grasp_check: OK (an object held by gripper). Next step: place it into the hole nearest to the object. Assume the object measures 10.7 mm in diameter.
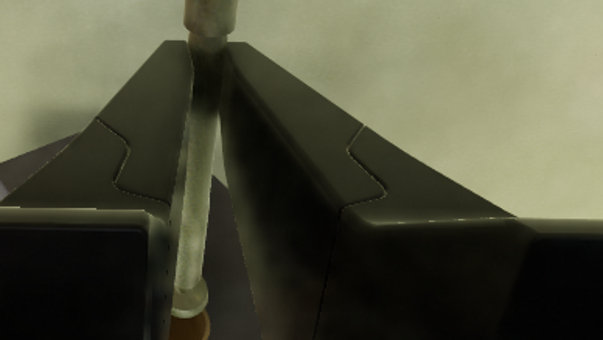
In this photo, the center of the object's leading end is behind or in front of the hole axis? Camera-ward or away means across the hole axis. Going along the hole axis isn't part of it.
behind

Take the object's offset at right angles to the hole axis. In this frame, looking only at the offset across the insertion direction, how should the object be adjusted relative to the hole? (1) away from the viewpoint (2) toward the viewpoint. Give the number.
2

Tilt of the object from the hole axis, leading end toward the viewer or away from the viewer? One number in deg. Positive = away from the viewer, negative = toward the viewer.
2.5

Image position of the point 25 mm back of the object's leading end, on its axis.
x=190, y=219

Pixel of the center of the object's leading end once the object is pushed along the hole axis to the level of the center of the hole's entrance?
x=181, y=303

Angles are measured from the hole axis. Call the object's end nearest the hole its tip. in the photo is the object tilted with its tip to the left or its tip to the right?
right

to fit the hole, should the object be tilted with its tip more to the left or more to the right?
left

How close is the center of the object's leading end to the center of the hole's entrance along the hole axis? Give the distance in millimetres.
1 mm

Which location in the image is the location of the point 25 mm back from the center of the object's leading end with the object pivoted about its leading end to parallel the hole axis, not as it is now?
x=201, y=218

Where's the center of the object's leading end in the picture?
x=182, y=299

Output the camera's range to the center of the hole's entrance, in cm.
14.9 cm

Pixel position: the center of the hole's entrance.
x=176, y=321
